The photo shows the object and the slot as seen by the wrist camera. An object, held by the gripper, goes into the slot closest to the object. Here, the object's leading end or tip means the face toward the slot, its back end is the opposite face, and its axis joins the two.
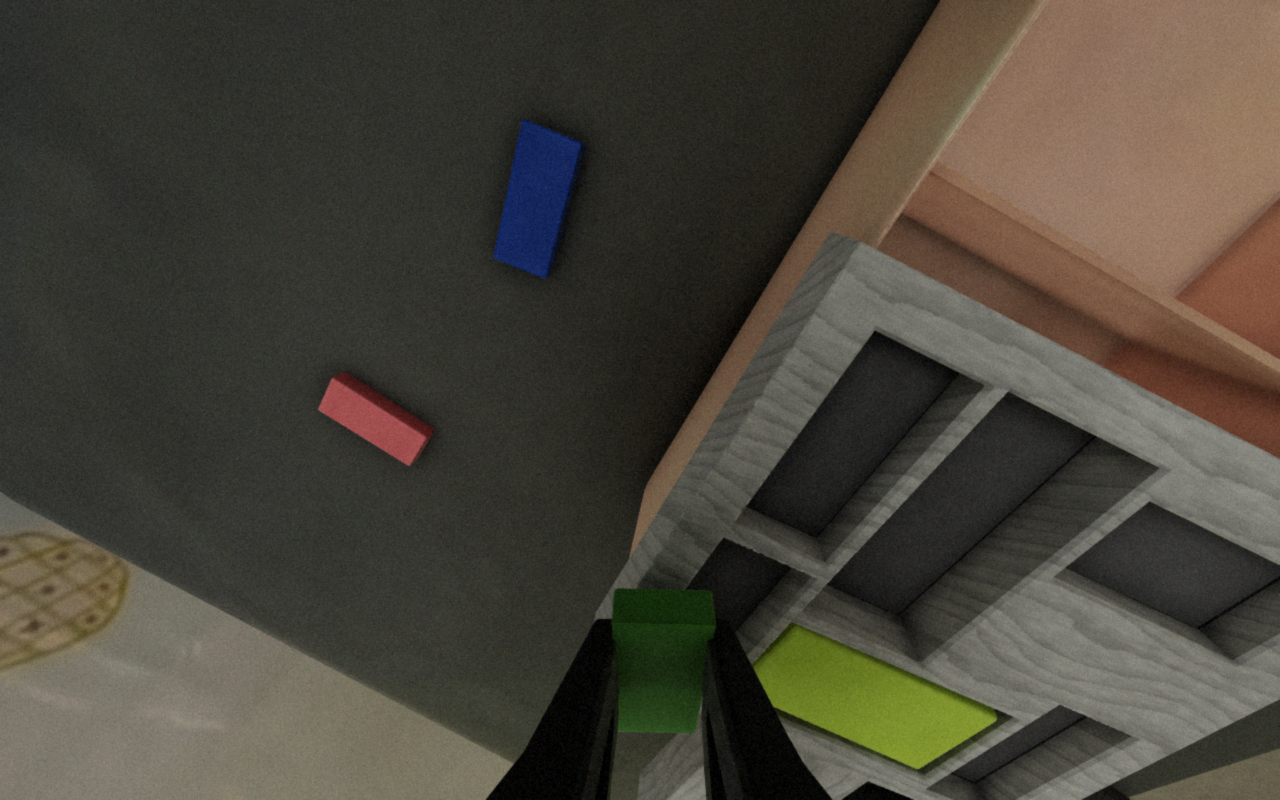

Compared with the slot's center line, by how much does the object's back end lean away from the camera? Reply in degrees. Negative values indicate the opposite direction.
7

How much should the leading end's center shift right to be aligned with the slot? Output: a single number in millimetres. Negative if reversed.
12.9

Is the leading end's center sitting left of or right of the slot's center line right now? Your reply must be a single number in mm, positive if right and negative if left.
-12.9

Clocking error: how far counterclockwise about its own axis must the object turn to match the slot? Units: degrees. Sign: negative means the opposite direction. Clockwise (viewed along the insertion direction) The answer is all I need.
-23

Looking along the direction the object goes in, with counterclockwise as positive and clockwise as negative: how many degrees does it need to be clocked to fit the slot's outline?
-23°

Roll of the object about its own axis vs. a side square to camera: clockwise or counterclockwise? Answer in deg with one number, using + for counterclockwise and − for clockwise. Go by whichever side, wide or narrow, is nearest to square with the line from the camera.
-3

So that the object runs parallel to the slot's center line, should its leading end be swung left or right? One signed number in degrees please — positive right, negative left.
5

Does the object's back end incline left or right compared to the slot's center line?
right

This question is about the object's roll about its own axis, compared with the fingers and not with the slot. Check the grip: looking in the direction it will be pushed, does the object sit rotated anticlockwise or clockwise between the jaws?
It sits rotated clockwise between the jaws.

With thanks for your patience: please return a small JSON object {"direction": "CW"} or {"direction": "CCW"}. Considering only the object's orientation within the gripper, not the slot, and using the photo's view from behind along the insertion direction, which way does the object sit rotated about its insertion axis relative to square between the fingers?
{"direction": "CW"}
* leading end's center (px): [658, 649]
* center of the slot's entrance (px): [716, 623]
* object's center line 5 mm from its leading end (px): [658, 672]
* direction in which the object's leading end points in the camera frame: [0.01, -0.53, 0.85]
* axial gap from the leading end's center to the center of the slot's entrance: 7.8 mm
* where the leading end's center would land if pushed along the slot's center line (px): [660, 618]
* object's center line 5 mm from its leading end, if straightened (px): [656, 671]
